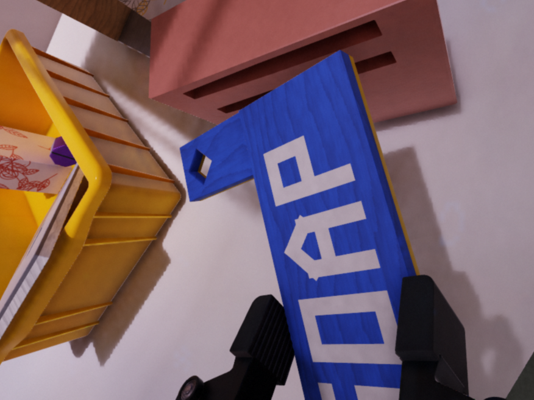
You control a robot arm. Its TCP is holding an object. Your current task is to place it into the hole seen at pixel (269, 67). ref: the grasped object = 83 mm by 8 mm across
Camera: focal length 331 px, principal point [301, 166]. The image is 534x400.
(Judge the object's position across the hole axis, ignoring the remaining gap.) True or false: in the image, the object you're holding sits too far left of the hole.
True

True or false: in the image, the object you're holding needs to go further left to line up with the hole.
False

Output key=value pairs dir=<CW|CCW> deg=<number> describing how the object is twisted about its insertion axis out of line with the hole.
dir=CCW deg=9

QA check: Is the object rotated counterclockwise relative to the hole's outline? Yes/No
Yes

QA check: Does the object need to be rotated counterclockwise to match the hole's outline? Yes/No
No

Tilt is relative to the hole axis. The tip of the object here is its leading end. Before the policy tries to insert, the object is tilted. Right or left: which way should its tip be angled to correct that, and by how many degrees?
Right, 10 degrees

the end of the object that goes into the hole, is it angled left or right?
left
